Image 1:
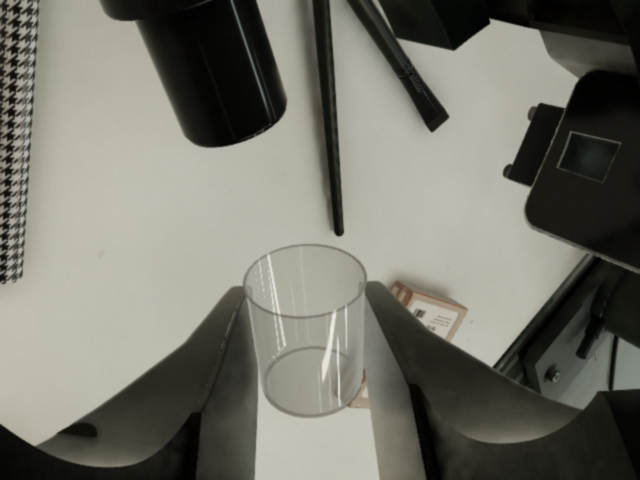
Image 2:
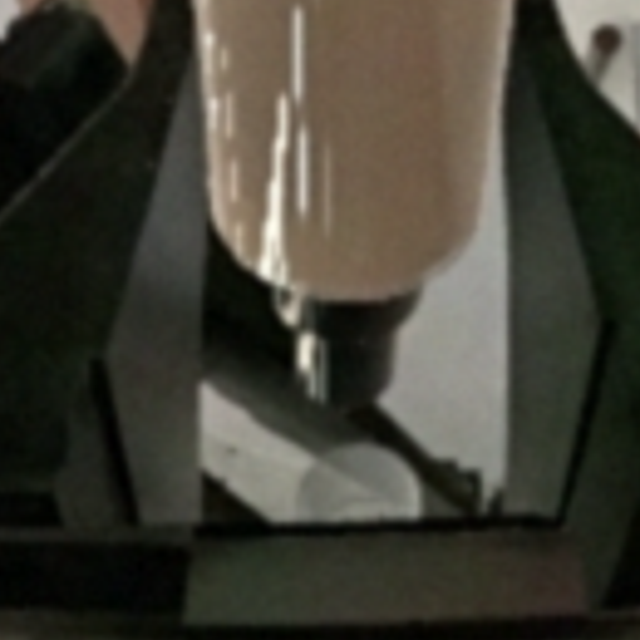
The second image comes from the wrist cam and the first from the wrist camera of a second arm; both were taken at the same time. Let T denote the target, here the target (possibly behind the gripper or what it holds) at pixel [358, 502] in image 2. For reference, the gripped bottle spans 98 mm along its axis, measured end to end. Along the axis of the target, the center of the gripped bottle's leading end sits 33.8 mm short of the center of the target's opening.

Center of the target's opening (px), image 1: (305, 277)
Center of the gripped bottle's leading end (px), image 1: (237, 121)
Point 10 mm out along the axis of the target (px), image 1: (301, 231)
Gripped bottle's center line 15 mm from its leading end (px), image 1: (201, 26)
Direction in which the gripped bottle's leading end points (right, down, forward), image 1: [0.26, 0.77, 0.59]
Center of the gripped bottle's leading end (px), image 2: (345, 370)
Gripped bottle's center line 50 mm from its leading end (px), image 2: (350, 134)
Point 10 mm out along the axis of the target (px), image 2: (355, 483)
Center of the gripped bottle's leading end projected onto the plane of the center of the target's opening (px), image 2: (357, 449)
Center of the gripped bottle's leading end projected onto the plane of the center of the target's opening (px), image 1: (258, 301)

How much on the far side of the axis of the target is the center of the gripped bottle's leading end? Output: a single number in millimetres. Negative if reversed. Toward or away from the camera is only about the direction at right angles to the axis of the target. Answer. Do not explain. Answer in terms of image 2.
+10.2

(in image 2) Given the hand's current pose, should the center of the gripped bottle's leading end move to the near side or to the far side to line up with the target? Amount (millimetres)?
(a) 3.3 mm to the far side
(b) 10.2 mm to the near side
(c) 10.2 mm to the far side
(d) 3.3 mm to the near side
b

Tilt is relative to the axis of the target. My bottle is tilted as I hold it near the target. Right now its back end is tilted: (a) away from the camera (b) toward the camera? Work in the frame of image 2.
a

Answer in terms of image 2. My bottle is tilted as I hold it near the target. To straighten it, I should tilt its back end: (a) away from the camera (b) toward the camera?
b

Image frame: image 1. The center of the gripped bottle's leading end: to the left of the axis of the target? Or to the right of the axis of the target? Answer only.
Left
